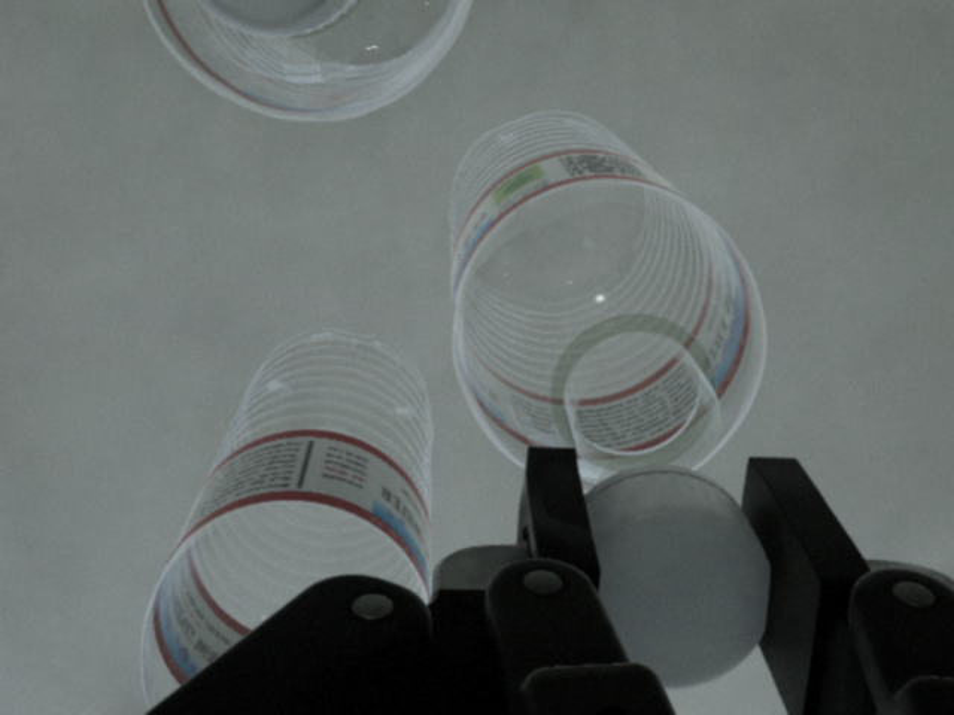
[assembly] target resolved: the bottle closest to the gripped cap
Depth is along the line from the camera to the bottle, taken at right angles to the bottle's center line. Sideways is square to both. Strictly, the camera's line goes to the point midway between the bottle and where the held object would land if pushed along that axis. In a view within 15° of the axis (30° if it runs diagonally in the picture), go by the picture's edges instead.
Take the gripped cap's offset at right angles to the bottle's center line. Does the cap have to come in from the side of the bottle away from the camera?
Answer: Yes
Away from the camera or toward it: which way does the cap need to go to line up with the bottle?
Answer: toward
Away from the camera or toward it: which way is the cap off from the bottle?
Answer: away
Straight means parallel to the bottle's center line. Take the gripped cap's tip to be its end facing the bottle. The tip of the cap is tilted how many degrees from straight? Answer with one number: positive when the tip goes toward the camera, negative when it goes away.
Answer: -3°
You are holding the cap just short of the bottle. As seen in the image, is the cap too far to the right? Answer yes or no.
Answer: No
